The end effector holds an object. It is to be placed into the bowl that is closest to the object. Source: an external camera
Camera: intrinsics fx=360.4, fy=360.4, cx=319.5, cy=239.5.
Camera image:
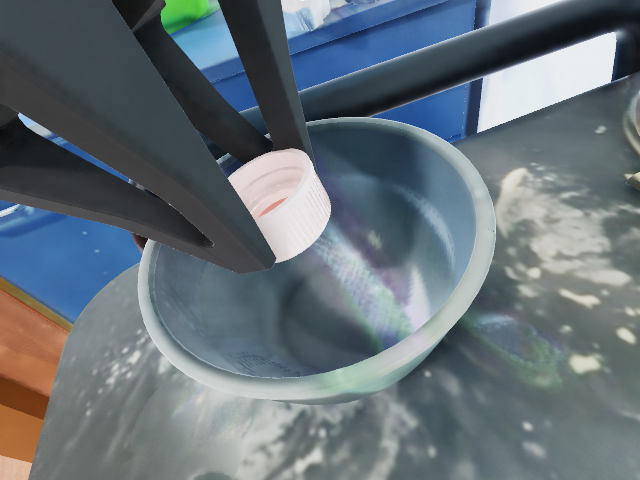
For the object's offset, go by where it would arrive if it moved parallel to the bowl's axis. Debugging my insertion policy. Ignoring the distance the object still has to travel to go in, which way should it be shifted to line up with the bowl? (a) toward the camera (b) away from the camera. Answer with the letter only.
b

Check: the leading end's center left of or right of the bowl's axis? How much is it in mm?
Left, 6.1 mm

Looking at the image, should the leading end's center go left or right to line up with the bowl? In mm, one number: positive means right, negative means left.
+6.1

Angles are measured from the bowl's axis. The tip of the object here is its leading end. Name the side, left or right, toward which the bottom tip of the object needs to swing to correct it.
left

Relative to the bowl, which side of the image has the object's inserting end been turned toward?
Right

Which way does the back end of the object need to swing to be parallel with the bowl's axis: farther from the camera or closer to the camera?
Closer

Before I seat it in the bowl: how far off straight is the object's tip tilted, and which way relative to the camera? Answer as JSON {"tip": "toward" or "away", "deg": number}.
{"tip": "toward", "deg": 6}
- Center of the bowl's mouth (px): (302,213)
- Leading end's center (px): (285,225)
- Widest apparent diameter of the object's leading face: 101 px
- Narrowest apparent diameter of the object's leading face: 59 px
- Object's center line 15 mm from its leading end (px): (259,188)
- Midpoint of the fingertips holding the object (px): (282,222)
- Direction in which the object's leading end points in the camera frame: [0.41, 0.64, 0.65]
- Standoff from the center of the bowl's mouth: 2.9 mm
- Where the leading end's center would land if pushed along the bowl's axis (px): (288,232)
